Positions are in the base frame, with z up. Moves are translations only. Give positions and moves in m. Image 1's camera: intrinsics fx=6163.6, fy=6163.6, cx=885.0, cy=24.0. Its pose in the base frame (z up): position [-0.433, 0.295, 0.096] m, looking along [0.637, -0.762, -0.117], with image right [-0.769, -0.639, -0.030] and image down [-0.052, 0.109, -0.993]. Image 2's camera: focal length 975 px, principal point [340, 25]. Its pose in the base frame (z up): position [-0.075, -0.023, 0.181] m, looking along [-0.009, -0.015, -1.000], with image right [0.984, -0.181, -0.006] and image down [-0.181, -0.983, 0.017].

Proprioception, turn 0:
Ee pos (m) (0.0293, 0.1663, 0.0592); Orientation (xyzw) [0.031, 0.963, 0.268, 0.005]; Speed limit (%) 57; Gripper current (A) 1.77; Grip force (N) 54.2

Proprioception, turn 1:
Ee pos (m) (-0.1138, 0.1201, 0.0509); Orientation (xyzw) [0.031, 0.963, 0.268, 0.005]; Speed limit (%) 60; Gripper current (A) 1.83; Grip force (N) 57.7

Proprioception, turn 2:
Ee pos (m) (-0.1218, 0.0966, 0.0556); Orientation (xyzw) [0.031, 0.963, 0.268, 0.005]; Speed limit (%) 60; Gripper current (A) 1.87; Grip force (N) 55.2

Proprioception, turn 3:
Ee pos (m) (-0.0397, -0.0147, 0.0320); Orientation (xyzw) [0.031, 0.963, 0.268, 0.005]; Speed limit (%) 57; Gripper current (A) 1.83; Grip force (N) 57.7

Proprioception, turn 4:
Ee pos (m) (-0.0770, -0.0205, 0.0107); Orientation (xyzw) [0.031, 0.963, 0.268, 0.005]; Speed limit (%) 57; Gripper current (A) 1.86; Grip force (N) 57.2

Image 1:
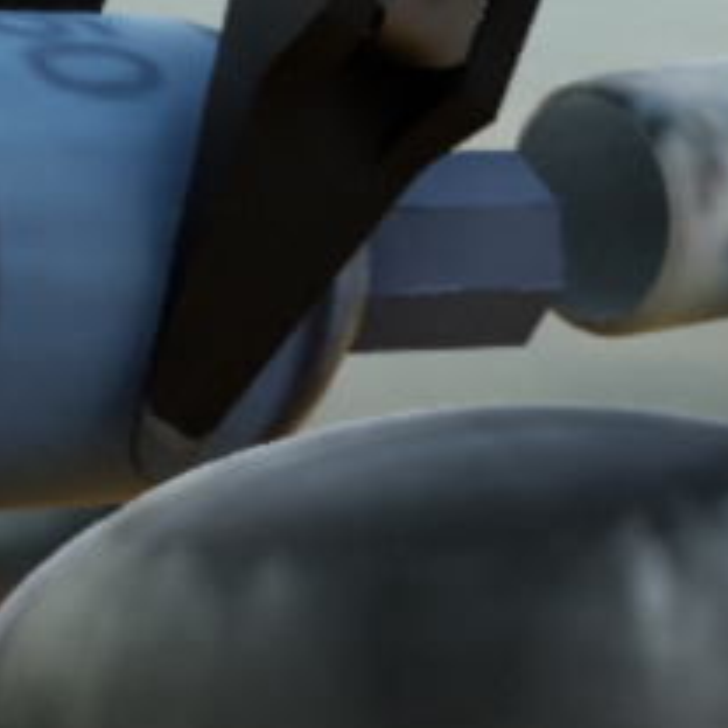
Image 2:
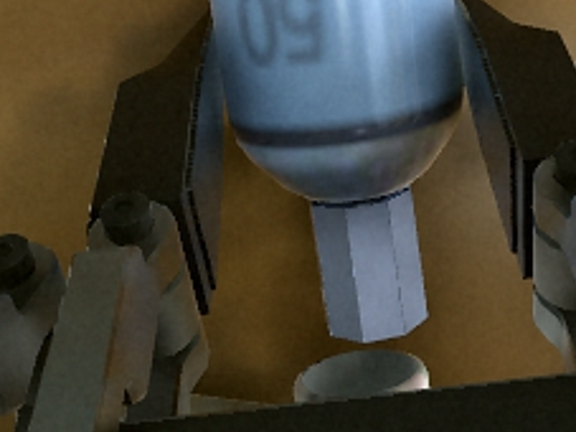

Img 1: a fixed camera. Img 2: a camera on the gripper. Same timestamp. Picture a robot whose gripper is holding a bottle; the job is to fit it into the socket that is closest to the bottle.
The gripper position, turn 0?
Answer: (0.0293, 0.1663, 0.0592)
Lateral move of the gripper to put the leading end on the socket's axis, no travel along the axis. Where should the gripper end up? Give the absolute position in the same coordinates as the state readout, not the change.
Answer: (-0.0808, -0.0203, 0.0136)
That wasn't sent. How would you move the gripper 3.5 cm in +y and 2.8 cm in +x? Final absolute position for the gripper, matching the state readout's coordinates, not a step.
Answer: (-0.0490, 0.0145, 0.0107)
